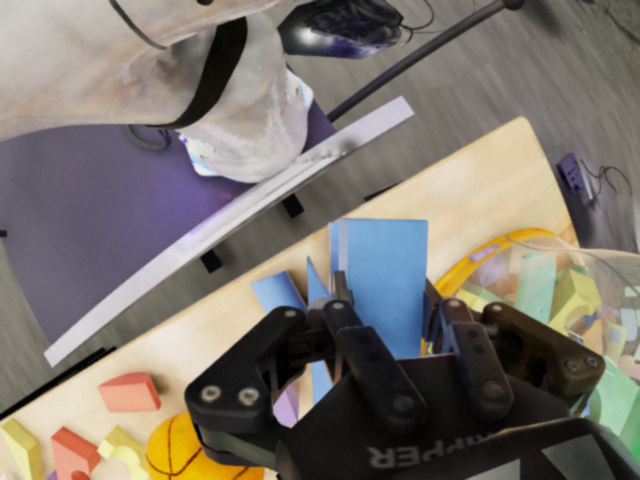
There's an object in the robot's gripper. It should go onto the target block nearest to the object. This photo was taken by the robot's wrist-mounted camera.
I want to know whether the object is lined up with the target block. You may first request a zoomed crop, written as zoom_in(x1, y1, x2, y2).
zoom_in(270, 140, 460, 330)
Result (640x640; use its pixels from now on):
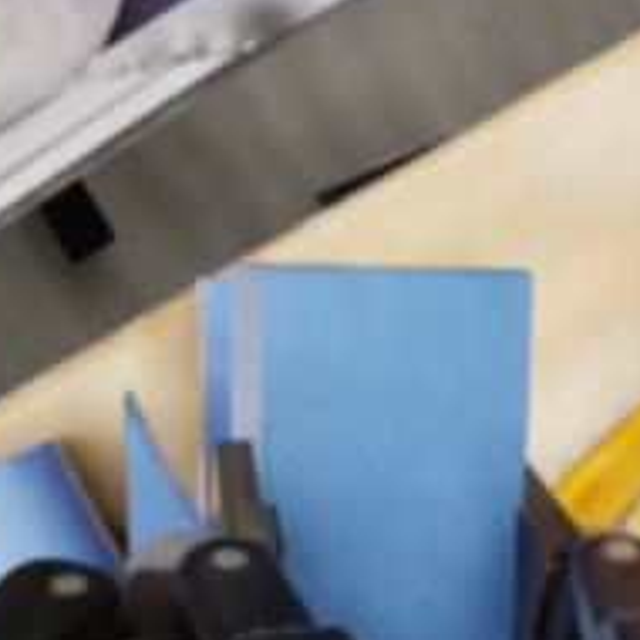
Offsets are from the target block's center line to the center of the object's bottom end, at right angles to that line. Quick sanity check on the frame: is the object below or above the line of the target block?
Above
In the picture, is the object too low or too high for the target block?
It's too high in the picture.
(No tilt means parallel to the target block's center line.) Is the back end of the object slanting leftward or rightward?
It slants leftward.
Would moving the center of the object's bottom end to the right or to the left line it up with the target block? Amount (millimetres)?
0.3 mm left
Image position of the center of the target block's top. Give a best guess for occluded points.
[273, 417]
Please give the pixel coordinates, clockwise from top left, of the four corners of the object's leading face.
[232, 263], [413, 264], [401, 623], [228, 626]
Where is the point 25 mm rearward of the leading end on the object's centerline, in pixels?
[340, 474]
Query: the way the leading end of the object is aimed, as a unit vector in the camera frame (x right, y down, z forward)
[0.00, -0.07, 1.00]
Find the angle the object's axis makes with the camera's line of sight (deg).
13
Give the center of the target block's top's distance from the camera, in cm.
28.8 cm
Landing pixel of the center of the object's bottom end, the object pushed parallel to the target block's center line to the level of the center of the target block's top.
[275, 406]
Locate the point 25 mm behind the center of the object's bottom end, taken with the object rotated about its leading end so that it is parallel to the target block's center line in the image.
[345, 472]
